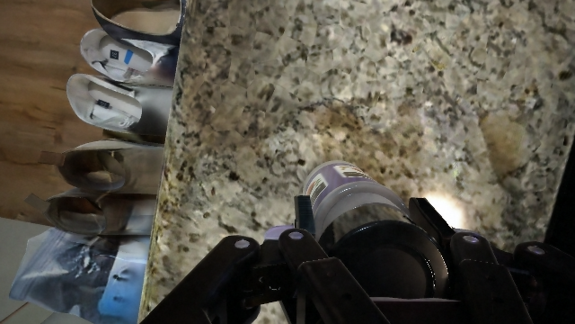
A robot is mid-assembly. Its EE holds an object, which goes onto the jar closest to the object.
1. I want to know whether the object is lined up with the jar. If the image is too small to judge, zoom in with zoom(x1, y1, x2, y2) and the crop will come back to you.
zoom(260, 114, 470, 324)
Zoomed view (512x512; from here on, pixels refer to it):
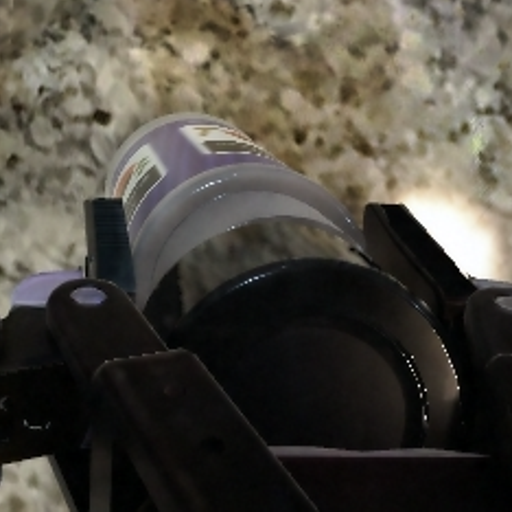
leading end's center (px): (271, 358)
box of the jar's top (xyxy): [163, 215, 392, 437]
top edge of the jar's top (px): (282, 214)
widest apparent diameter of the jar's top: 231 px
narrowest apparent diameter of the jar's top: 217 px
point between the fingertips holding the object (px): (236, 243)
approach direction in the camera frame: [-0.01, -0.13, 0.99]
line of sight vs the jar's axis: 25°
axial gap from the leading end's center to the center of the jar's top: 6.7 mm
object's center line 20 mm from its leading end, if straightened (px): (306, 417)
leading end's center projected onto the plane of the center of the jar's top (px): (261, 342)
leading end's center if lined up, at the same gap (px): (288, 343)
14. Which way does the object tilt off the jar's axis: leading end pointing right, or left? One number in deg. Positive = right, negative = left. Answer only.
0
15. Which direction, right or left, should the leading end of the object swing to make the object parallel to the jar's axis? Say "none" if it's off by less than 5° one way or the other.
none
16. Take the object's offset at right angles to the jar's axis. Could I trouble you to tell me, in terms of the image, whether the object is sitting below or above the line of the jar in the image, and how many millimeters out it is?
Below, 2.5 mm
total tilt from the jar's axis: 1°
